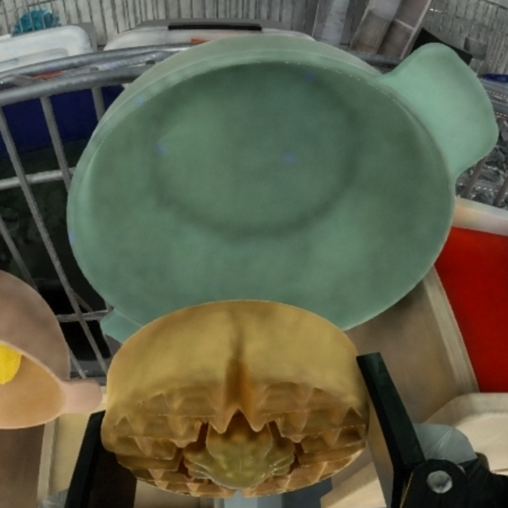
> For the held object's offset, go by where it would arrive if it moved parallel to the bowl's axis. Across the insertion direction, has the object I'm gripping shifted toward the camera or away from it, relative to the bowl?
It has shifted away from the camera.
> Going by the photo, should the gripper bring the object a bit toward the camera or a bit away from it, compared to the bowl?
A bit toward the camera, 20 mm.
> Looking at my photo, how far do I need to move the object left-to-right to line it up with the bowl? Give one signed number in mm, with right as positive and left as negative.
+13 mm
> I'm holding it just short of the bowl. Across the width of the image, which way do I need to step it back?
To the right.
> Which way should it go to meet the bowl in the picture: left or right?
Right
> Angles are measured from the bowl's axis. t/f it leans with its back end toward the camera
true
